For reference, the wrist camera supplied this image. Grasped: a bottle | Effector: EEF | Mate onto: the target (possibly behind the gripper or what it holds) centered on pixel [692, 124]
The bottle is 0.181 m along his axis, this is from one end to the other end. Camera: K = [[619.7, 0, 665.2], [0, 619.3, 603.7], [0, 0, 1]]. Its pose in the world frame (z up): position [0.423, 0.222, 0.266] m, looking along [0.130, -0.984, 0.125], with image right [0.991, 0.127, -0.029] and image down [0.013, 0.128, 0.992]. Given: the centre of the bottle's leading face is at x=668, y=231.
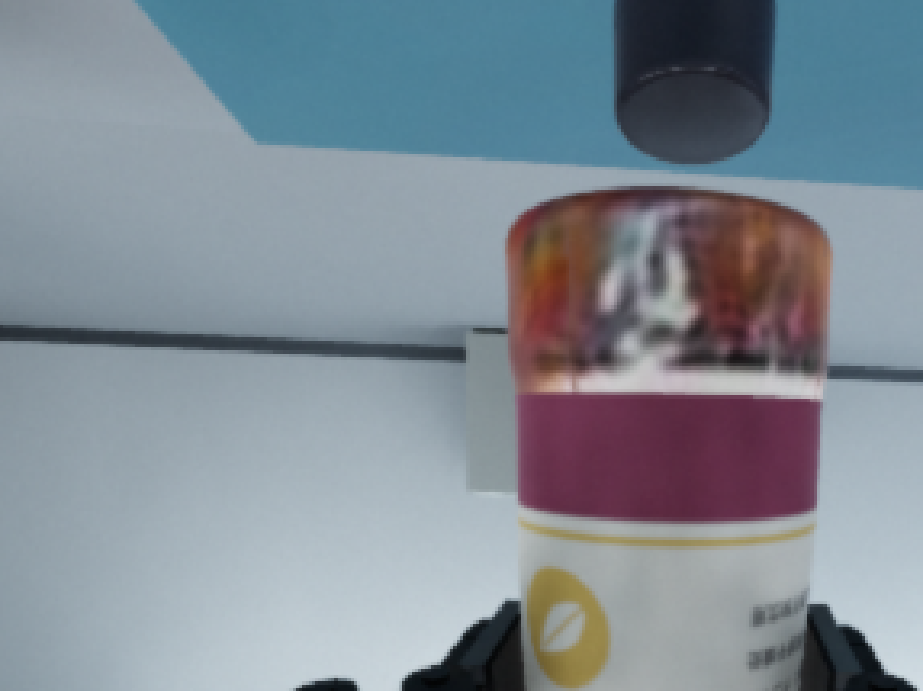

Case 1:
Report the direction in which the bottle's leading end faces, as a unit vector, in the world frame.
[-0.03, 0.16, -0.99]

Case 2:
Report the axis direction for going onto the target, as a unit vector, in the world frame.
[0.00, 0.00, -1.00]

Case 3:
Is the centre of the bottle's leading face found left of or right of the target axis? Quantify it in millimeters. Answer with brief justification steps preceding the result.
Leading end at x=668, y=231, target at x=692, y=124
Gap along the axis ≈ 20.4 mm
Pushed straight on, it lands at x=671, y=118
Its miss has a component of 20.3 px left
Scale that way ≈ 5.17 px/mm
Offset = 20.3 / 5.17 = 3.9 mm
So: Left, 3.9 mm

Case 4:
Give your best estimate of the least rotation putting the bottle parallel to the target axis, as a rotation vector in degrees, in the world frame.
[-9, -2, 0]

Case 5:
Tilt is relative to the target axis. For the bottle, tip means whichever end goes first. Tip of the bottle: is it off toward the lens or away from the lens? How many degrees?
Toward the lens, 10°

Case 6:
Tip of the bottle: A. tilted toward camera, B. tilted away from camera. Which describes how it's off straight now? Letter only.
A

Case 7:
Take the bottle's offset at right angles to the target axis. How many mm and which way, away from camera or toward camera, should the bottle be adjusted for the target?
1.7 mm away from the camera.

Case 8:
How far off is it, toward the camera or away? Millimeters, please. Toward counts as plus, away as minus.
+1.7 mm

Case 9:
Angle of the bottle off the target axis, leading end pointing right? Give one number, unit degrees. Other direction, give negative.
-1
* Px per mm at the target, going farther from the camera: 3.3
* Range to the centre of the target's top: 15.3 cm
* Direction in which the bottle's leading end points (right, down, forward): [0.02, -0.96, -0.29]
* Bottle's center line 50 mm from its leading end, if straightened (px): x=661, y=489
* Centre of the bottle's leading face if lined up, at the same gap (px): x=688, y=236
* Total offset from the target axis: 4.3 mm
